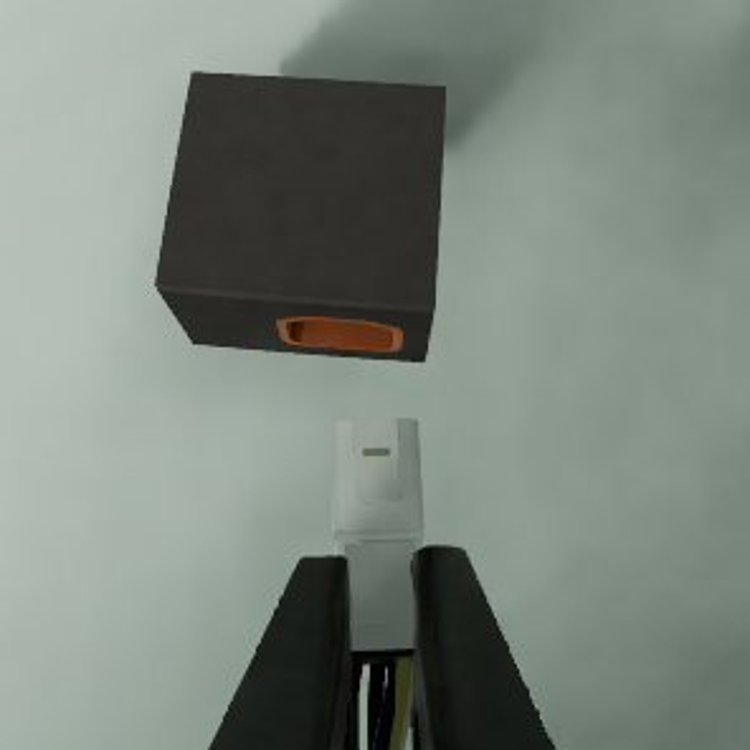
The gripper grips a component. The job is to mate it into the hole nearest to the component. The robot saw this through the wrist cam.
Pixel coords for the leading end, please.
[375, 431]
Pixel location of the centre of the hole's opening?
[340, 336]
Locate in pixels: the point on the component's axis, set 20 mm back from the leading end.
[381, 600]
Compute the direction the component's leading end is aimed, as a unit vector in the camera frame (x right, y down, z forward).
[-0.03, -0.77, 0.64]
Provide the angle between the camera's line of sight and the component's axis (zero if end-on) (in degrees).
68
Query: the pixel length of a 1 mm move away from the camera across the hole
2.3
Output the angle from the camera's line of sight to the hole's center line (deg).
75
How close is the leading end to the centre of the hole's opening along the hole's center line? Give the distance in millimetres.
9.5 mm
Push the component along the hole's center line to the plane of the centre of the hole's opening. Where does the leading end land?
[381, 352]
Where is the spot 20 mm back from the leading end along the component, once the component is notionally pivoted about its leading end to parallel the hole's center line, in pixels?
[361, 604]
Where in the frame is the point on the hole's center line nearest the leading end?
[332, 418]
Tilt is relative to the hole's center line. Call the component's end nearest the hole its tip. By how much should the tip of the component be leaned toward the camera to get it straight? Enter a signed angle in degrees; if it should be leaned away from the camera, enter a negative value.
12°
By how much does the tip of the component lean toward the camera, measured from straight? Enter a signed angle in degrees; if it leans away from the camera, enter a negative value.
-12°
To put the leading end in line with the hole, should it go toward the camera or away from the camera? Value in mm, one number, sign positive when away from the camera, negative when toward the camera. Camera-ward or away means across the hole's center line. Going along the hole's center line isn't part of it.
-6.0
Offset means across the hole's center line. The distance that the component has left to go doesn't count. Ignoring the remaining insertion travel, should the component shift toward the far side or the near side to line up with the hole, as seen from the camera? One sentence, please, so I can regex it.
It should shift toward the near side.
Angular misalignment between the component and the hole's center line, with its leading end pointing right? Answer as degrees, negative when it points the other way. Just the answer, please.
-6
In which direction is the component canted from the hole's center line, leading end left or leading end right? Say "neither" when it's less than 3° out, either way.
left
